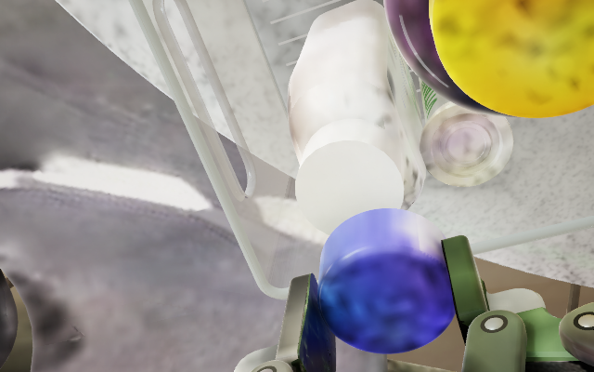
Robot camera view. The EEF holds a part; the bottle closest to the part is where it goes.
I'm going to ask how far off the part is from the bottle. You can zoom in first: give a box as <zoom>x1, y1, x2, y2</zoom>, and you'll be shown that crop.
<zoom>270, 90, 550, 370</zoom>
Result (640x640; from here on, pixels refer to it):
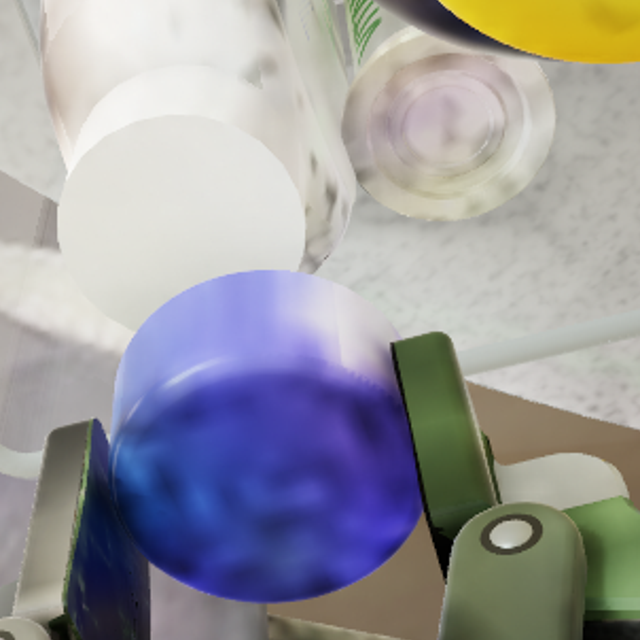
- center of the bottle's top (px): (181, 232)
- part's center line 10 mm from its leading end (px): (267, 450)
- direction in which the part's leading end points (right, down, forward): [0.06, -0.55, 0.83]
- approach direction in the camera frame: [0.10, -0.47, 0.88]
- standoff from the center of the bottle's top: 29 mm
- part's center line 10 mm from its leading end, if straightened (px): (264, 444)
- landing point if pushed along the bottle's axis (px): (261, 280)

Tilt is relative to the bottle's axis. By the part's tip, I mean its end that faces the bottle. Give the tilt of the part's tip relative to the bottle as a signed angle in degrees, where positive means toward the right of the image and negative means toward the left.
-2°

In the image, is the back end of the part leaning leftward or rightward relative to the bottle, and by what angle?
Rightward, 2°

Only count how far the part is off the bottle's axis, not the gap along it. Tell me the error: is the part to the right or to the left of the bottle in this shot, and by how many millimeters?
To the right, 11 millimeters

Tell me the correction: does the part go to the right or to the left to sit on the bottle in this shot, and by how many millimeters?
To the left, 11 millimeters

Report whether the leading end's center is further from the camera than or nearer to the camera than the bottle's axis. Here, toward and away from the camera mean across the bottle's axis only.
further

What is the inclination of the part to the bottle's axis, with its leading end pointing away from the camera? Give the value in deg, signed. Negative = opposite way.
-5

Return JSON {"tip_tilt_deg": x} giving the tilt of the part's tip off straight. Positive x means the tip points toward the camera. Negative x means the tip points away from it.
{"tip_tilt_deg": 5}
